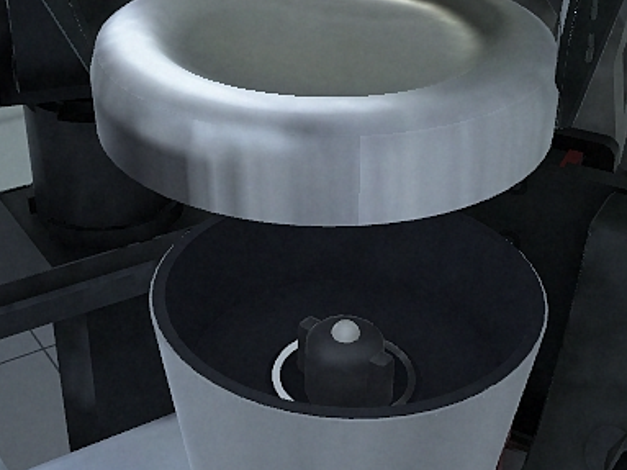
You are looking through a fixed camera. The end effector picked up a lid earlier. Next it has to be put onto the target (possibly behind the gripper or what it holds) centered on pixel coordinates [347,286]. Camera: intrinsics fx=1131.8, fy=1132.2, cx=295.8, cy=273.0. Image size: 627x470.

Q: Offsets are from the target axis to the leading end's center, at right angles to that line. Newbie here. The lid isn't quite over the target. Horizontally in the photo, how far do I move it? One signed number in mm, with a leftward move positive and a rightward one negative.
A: -4.4 mm
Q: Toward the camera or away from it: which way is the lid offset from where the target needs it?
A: Away
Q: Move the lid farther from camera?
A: No
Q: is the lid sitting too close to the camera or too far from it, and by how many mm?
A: too far from the camera, 1.7 mm
